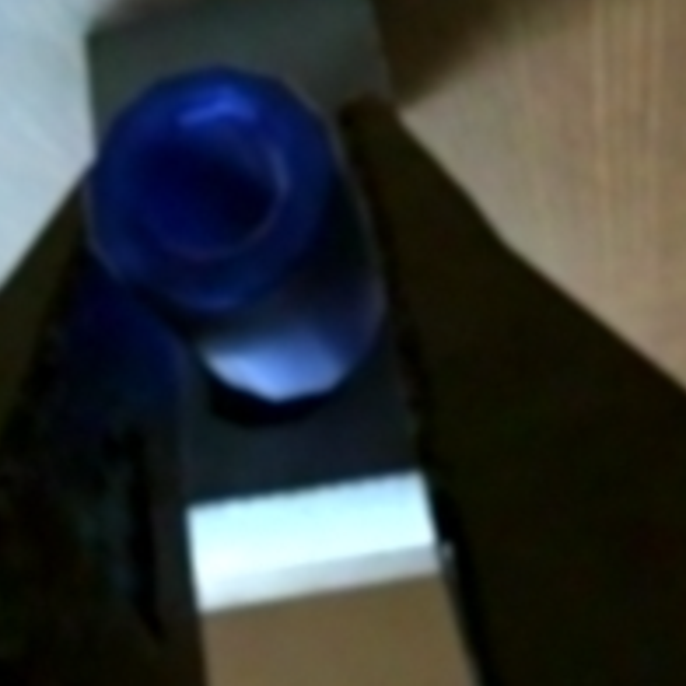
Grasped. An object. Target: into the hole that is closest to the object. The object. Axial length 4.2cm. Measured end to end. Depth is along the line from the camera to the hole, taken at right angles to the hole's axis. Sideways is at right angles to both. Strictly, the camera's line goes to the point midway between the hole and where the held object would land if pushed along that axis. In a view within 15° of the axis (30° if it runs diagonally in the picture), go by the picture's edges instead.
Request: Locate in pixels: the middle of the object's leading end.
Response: (286, 302)
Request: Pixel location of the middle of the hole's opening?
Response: (259, 331)
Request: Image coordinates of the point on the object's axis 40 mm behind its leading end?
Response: (210, 185)
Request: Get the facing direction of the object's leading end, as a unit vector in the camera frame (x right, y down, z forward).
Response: [0.28, 0.35, 0.90]
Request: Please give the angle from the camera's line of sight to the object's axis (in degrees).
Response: 17°
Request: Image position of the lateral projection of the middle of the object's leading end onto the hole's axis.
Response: (254, 322)
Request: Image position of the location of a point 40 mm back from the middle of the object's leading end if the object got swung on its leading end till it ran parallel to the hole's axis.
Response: (216, 145)
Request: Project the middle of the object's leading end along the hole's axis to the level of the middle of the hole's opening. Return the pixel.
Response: (291, 312)
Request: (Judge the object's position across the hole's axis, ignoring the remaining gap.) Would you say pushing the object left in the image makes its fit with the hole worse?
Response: No
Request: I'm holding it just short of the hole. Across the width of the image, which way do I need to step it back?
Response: To the left.
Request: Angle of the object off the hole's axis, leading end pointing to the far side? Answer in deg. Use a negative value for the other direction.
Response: 5
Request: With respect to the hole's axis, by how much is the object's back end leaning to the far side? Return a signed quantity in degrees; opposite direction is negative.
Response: -5
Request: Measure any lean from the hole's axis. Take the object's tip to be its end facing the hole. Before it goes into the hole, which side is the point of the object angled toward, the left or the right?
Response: It's angled toward the right.
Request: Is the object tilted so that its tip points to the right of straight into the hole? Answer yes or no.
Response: yes
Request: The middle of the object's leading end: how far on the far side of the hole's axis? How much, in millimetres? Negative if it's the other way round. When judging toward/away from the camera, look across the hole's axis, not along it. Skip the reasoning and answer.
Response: 0.5
